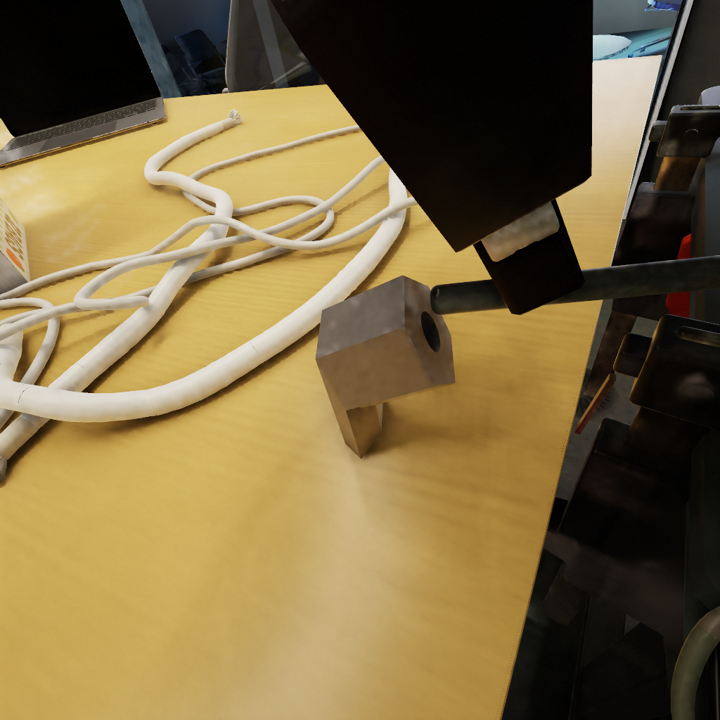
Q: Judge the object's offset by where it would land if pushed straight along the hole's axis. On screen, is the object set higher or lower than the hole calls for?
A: higher

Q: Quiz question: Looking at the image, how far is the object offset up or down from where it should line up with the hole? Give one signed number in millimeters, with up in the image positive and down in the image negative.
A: +9.7 mm

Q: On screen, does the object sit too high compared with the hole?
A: Yes

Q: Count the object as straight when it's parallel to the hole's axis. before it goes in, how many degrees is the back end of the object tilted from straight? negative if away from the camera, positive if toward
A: -21.1°

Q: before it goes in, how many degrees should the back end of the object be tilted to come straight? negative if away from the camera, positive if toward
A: +21.1°

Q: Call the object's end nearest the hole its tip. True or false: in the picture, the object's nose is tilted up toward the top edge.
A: True

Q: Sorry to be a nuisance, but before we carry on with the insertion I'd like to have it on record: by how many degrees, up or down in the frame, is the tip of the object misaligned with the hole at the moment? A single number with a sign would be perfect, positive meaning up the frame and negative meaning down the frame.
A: +14.8°
